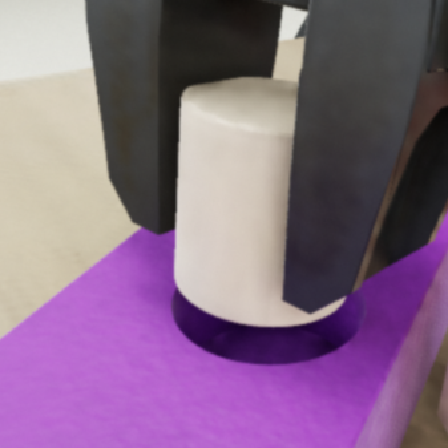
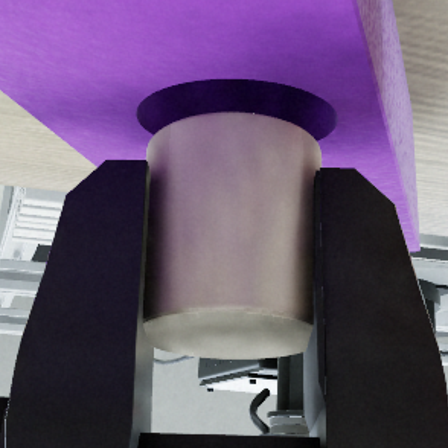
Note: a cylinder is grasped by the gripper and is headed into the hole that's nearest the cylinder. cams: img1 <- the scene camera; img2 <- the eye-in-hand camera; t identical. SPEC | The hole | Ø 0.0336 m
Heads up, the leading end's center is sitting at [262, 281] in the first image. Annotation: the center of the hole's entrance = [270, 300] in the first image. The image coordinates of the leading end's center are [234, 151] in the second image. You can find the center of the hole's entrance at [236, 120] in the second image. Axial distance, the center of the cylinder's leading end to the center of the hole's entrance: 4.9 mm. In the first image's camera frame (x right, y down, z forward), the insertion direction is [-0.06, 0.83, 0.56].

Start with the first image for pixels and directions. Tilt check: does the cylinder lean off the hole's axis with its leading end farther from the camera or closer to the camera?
Closer

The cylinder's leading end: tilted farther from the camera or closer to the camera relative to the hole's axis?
Closer

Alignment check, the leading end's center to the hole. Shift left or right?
Right

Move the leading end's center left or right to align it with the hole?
Right

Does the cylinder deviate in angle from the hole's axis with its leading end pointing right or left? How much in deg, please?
Left, 5 degrees

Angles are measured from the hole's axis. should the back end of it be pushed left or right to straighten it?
left

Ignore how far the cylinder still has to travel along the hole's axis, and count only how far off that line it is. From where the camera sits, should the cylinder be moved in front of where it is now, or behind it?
behind

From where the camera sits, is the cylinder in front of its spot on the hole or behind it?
in front
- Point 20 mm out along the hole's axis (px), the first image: [272, 198]
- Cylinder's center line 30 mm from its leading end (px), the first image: [281, 106]
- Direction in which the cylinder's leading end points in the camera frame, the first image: [-0.14, 0.87, 0.48]
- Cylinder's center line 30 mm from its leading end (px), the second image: [229, 333]
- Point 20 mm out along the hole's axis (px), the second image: [232, 238]
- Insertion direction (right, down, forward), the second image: [0.03, -0.91, 0.41]
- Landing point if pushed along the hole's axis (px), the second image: [234, 124]
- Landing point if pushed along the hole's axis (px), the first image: [261, 305]

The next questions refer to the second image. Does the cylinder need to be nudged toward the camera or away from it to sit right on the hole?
Toward it

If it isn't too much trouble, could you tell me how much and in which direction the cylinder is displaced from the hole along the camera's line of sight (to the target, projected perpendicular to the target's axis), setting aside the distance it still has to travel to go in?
1.9 mm away from the camera
